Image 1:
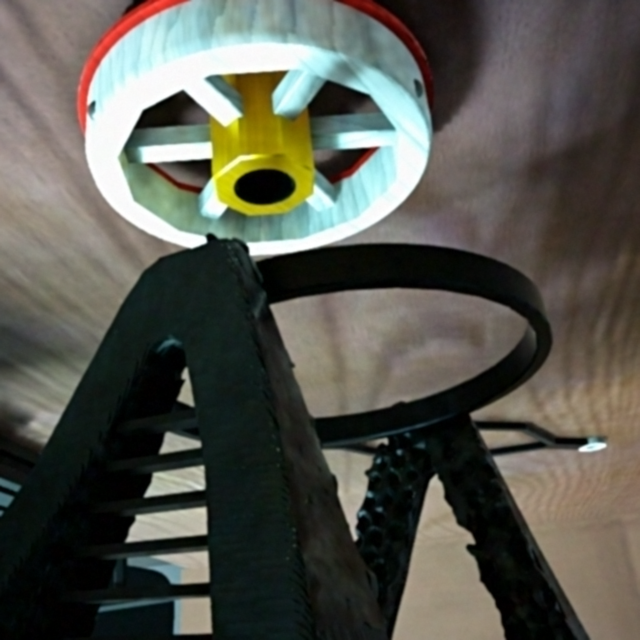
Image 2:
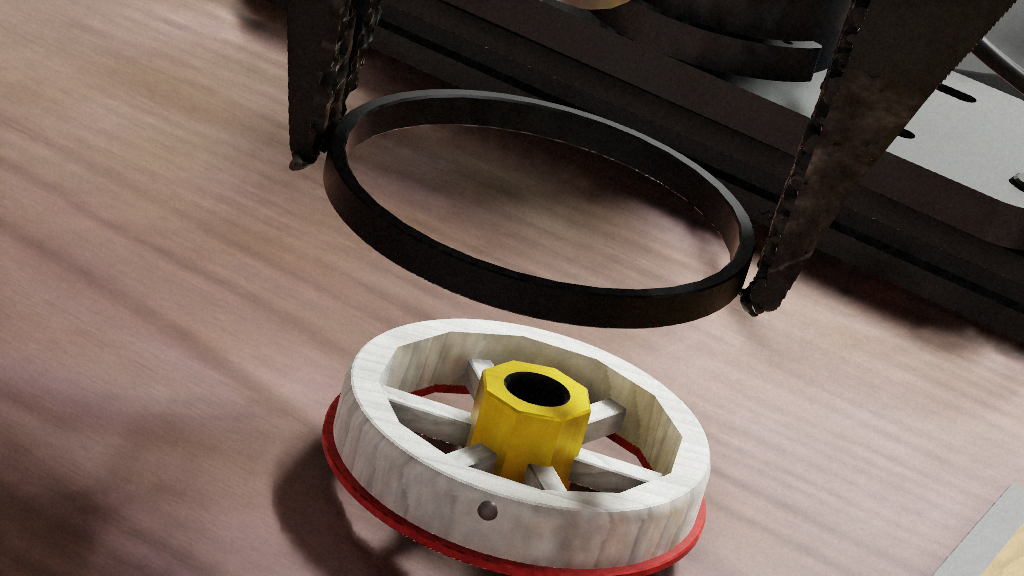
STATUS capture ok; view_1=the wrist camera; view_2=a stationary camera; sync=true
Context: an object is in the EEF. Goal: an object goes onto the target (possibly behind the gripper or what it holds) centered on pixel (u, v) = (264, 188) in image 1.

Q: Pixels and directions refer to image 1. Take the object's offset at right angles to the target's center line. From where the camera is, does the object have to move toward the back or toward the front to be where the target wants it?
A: front
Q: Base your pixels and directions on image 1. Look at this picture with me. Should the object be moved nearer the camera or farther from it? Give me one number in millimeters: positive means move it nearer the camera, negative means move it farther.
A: +2.5 mm
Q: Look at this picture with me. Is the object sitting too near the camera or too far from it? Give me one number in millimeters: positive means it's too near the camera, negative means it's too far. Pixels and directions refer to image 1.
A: -2.5 mm
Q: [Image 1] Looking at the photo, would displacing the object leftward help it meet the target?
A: Yes
